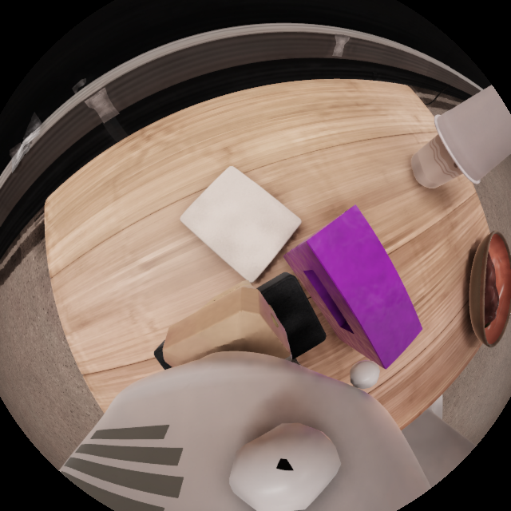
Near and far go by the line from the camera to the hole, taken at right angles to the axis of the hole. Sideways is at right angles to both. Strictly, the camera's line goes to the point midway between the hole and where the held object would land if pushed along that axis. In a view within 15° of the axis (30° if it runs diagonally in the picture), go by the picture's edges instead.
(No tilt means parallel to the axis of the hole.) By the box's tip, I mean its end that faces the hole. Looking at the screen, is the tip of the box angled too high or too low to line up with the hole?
Too low

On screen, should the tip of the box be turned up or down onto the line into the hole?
up

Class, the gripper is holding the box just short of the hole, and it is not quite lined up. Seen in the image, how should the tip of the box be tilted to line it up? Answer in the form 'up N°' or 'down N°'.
up 5.5°

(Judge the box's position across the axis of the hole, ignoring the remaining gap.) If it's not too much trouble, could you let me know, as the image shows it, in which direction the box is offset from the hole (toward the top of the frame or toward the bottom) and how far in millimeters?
Toward the top of the frame, 9 mm

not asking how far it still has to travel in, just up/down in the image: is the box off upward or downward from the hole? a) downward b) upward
b

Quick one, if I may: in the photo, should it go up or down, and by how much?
Down, 9 mm
